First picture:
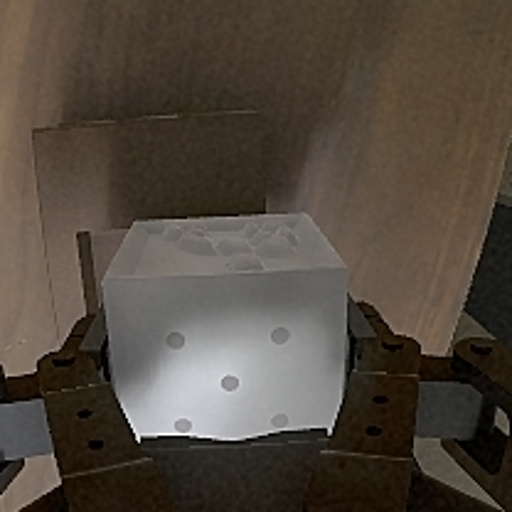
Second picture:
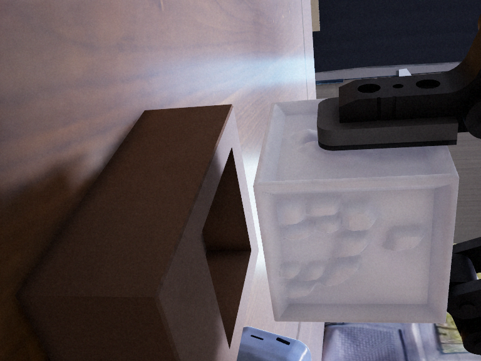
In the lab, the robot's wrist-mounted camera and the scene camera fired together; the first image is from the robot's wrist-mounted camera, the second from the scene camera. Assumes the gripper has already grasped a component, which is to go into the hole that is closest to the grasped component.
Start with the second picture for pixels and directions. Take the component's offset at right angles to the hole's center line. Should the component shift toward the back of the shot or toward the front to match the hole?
Toward the back
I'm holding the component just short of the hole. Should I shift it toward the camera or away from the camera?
I should shift it away from the camera.
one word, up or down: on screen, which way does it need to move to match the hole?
down
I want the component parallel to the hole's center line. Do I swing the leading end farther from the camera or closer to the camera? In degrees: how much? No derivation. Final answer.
1 degree farther
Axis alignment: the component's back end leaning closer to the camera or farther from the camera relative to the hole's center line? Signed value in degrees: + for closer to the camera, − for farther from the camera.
-1
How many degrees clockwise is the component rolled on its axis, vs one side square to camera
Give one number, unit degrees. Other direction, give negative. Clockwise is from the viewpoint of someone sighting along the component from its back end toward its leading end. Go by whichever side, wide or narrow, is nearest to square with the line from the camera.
-36
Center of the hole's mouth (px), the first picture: [159, 302]
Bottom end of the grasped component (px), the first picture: [224, 298]
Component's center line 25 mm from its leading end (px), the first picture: [226, 332]
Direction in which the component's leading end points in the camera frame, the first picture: [0.00, -0.21, 0.98]
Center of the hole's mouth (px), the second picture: [230, 244]
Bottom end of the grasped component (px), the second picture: [272, 207]
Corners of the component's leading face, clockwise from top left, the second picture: [271, 101], [285, 221], [274, 322], [252, 185]
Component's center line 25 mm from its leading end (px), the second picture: [348, 204]
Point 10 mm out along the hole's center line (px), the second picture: [256, 244]
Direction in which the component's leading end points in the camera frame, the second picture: [-0.98, 0.04, 0.20]
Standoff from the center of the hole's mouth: 20 mm
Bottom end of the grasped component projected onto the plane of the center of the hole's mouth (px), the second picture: [216, 208]
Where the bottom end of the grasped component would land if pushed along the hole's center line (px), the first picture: [222, 278]
